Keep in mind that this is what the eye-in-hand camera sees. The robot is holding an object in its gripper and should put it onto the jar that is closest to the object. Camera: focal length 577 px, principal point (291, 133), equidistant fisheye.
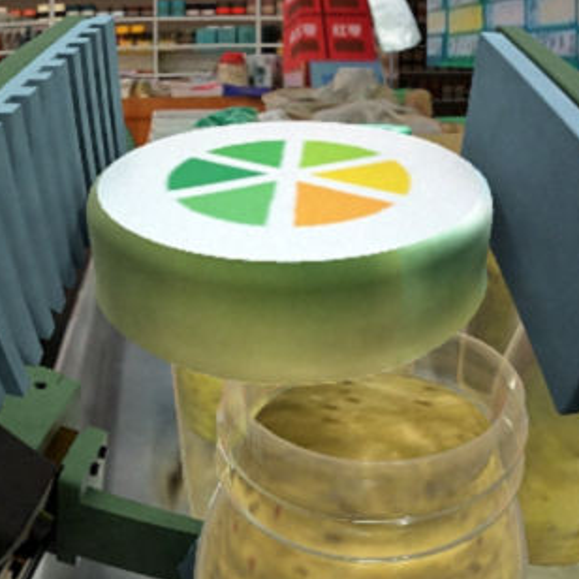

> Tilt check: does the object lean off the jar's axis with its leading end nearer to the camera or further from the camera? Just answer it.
further
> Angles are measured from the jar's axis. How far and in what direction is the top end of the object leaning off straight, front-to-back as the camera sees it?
9.1° toward the camera
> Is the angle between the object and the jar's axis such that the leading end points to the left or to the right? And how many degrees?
left, 0.7°
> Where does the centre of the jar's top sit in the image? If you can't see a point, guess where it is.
(376, 377)
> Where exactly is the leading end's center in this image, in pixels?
(289, 260)
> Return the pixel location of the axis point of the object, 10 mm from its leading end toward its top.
(289, 191)
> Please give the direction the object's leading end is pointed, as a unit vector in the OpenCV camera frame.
[0.01, 0.96, 0.28]
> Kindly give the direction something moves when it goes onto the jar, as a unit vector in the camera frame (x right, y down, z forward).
[0.01, 0.99, 0.12]
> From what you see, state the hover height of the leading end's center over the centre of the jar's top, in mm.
18.7 mm
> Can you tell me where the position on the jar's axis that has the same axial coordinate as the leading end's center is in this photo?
(381, 259)
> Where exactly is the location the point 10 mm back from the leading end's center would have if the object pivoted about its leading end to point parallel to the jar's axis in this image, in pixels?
(289, 188)
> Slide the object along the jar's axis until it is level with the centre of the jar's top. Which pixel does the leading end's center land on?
(290, 379)
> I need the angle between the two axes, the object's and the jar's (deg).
9.1°
